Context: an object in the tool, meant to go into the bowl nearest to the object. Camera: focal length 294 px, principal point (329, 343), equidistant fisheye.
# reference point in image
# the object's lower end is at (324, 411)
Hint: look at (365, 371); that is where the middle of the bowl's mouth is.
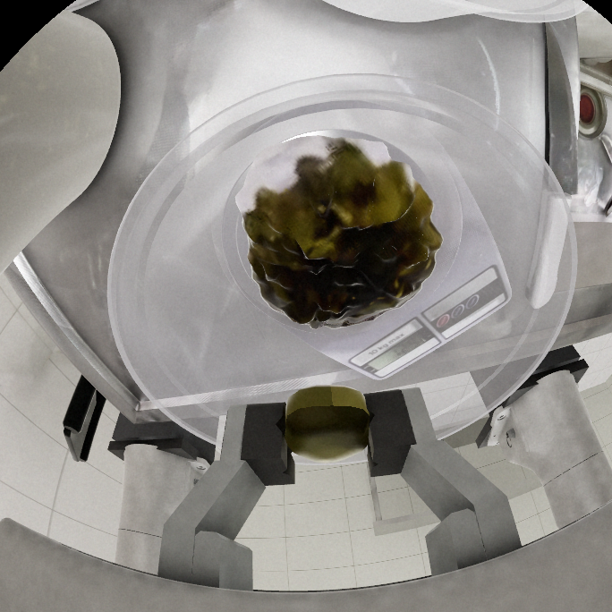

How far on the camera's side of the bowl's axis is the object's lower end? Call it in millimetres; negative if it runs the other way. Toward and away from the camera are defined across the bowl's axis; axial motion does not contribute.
+3.1
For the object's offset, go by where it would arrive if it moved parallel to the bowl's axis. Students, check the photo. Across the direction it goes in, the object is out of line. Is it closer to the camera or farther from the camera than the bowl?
Closer
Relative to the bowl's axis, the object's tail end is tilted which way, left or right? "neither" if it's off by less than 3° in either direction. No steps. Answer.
neither
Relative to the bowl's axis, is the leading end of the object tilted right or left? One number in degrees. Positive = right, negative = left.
+1
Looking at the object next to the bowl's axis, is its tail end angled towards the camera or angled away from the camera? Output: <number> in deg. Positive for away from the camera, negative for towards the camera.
-1
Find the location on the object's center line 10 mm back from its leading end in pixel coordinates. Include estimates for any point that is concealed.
(327, 444)
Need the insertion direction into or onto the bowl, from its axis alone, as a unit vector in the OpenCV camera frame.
[-0.10, -0.71, 0.70]
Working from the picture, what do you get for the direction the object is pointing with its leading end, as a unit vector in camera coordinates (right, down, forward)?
[-0.07, -0.70, 0.71]
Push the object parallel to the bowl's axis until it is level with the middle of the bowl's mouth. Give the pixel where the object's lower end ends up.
(320, 372)
